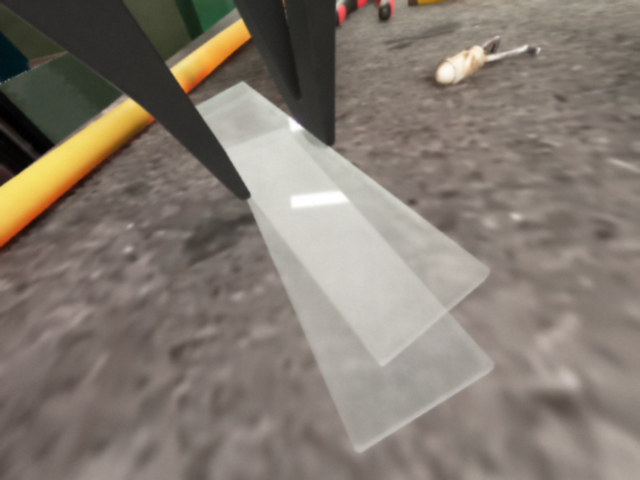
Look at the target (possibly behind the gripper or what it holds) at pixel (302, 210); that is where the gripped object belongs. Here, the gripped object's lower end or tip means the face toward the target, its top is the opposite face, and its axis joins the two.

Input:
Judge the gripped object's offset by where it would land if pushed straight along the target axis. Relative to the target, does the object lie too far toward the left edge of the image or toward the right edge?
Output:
It lies too far toward the left edge.
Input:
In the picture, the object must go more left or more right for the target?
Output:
More right
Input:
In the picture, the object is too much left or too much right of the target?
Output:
Too much left
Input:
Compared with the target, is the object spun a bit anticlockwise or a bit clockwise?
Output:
anticlockwise
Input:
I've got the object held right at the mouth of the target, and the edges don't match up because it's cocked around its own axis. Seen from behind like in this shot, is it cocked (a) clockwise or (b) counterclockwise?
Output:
b
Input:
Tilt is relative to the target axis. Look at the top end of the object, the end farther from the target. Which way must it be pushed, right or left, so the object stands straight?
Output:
Right
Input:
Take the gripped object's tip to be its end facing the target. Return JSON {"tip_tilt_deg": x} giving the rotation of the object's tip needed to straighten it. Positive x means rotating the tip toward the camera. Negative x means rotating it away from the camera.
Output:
{"tip_tilt_deg": 7.5}
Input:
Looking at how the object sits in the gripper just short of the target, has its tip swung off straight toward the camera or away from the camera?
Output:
Its tip has swung 7.5° away from the camera.
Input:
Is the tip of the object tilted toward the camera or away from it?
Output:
away
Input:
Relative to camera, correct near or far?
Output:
Near
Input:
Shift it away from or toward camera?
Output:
Toward
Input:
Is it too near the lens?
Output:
No
